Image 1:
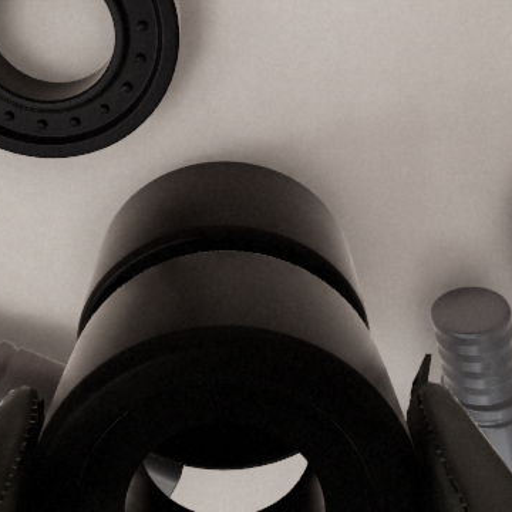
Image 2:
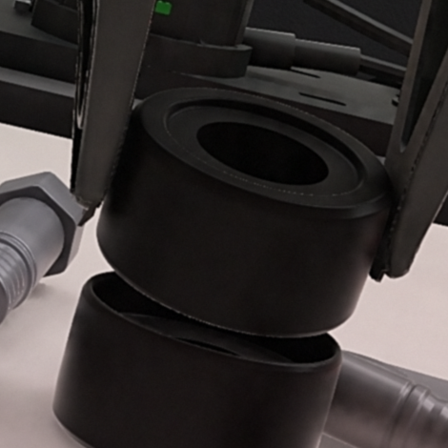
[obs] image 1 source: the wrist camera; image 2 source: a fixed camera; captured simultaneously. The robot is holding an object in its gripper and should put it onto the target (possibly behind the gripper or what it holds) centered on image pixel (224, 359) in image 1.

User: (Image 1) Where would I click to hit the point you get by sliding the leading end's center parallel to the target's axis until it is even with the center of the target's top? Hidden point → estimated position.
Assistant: (226, 359)
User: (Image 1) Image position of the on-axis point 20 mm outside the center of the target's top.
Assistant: (223, 472)
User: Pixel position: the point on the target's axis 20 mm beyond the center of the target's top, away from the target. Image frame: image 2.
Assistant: (245, 201)
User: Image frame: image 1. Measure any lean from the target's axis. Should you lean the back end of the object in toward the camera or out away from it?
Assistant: away
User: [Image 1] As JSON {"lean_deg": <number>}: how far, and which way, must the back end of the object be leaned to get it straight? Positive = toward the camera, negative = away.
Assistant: {"lean_deg": -11}
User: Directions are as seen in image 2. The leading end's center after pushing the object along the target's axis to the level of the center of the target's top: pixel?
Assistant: (212, 315)
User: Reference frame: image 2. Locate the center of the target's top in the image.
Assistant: (214, 315)
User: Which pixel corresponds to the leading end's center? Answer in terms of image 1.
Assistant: (226, 399)
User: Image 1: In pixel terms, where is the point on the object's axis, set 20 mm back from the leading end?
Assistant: (224, 503)
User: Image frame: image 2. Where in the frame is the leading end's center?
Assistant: (225, 269)
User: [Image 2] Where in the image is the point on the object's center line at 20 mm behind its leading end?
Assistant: (259, 162)
